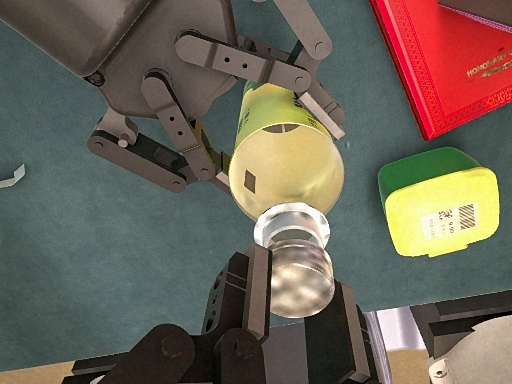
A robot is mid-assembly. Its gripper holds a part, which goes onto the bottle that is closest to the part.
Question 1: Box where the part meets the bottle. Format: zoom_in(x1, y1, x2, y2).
zoom_in(220, 200, 370, 350)
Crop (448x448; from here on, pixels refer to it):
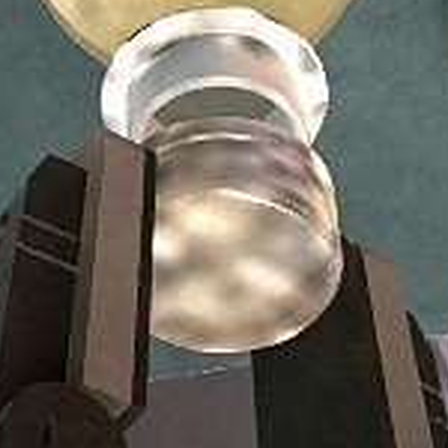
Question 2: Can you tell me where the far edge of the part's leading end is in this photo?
(228, 283)
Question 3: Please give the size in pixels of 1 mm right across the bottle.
7.5
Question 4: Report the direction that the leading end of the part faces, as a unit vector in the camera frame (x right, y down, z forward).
[0.04, -0.52, 0.85]
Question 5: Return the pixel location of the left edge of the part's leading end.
(109, 211)
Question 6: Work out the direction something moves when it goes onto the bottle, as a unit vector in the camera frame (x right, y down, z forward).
[0.01, -0.52, 0.86]
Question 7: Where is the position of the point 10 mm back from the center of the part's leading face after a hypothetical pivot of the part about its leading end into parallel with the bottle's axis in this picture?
(226, 261)
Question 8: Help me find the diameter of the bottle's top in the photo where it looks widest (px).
186
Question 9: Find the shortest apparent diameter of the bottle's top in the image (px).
144
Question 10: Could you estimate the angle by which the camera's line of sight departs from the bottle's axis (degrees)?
40
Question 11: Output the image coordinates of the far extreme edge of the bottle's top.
(225, 223)
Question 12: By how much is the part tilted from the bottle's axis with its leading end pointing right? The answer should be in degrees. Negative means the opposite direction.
1
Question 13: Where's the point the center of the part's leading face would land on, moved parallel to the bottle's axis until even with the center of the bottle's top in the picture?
(214, 143)
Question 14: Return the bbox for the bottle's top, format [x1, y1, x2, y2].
[124, 77, 311, 222]
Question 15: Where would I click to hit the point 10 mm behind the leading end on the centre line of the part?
(224, 262)
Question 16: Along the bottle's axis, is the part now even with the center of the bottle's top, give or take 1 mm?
no
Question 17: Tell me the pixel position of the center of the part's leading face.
(220, 203)
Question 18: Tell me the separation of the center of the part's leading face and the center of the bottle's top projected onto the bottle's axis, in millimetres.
11.8
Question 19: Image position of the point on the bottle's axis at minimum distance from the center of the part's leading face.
(224, 214)
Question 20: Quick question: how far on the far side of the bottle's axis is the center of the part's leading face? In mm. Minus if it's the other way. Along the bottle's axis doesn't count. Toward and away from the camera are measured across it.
-1.7
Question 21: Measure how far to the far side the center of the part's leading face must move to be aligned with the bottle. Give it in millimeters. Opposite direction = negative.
1.7
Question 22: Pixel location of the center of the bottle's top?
(218, 153)
